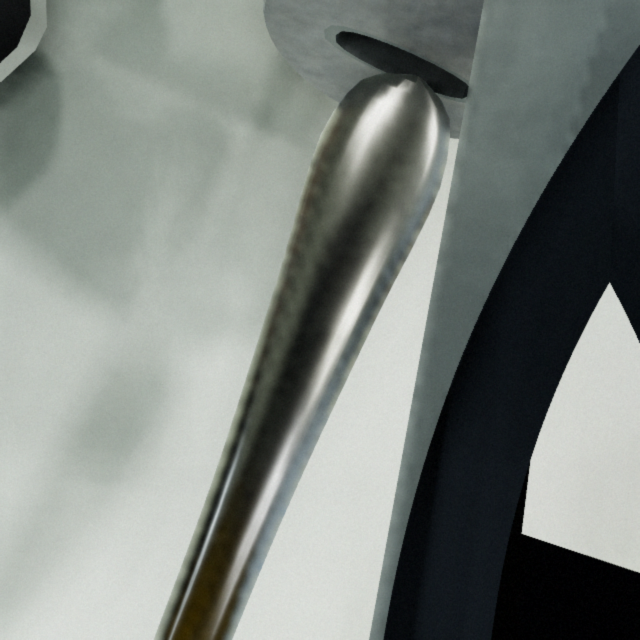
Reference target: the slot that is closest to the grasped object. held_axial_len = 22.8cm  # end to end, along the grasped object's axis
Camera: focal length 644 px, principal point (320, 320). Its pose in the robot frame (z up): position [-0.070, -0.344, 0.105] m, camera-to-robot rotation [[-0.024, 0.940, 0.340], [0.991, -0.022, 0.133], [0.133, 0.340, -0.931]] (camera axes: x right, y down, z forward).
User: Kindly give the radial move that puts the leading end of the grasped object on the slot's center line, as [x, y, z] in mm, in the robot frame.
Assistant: [-0.6, -1.6, -0.3]
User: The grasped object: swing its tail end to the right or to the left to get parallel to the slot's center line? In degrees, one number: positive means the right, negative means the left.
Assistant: 1
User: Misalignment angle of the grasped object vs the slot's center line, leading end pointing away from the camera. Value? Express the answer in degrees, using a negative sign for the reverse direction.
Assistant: -4
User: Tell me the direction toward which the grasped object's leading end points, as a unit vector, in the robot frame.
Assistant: [-0.88, 0.38, -0.30]
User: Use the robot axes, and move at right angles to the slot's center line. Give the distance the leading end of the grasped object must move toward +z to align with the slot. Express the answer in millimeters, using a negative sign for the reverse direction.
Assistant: -0.3
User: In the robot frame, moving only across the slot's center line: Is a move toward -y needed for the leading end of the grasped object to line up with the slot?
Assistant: Yes
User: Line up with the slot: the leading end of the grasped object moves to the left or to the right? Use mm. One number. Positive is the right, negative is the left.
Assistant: -1.7
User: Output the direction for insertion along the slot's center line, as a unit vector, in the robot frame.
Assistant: [-0.86, 0.36, -0.36]
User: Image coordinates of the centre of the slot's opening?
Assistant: (404, 66)
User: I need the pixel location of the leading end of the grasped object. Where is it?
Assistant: (412, 80)
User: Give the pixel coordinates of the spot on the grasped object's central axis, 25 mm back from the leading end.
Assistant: (344, 259)
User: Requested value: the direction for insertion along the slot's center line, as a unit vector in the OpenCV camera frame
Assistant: [0.33, -0.94, 0.09]
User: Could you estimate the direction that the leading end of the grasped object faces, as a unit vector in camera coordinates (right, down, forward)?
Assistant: [0.36, -0.93, 0.03]
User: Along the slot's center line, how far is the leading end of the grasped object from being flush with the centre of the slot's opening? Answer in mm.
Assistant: 1.3 mm
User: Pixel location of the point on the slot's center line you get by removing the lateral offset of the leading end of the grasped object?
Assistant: (400, 75)
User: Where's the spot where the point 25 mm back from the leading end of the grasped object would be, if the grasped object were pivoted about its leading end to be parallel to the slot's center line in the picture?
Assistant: (350, 259)
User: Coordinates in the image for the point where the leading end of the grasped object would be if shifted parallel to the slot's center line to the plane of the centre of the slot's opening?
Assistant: (416, 71)
